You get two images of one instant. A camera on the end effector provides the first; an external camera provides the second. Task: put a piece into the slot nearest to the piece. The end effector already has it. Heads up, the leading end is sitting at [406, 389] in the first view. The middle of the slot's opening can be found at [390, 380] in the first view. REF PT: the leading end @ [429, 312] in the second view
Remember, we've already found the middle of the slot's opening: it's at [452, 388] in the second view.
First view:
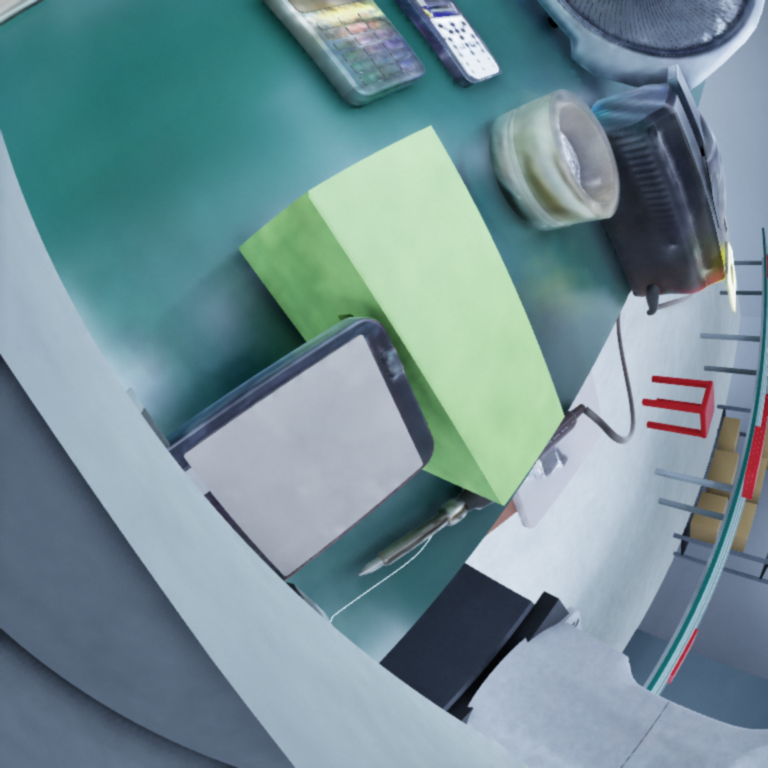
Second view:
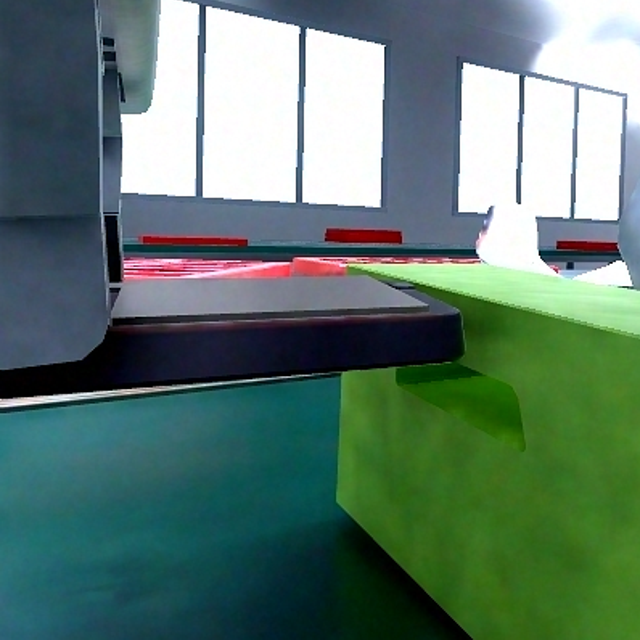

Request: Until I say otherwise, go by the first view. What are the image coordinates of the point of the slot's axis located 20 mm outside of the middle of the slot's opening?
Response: [347, 424]

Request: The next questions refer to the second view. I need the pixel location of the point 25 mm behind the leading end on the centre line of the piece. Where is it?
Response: [308, 317]

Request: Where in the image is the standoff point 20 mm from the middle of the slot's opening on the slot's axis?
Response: [364, 399]

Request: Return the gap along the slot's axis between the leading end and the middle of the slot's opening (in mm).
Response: 4.5

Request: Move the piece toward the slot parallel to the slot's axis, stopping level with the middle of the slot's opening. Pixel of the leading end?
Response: [448, 311]

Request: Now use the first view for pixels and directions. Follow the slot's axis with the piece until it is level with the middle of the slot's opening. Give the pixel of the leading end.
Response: [416, 378]

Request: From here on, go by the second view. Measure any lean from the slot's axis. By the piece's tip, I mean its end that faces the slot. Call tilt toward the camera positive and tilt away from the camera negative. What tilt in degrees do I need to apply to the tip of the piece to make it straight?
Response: -9°

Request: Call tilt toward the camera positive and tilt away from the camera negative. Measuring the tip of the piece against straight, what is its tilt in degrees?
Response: +9°

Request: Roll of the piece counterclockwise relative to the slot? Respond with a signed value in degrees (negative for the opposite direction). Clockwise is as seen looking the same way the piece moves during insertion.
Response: -1

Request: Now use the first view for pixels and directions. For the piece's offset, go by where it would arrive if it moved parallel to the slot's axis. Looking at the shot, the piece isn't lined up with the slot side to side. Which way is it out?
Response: Right

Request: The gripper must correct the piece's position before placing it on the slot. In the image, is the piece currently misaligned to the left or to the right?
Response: To the right
